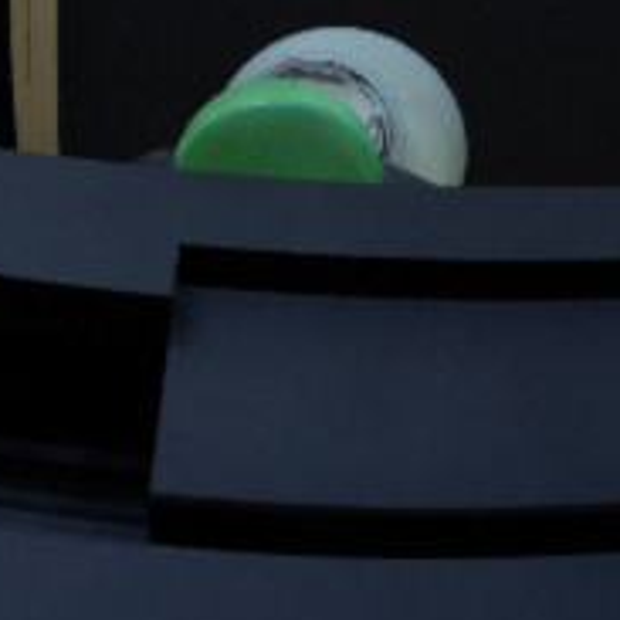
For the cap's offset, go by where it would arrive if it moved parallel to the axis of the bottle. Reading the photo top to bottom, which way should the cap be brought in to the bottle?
Toward the top
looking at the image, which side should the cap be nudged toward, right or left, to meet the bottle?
right
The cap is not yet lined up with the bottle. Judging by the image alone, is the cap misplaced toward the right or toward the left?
Toward the left
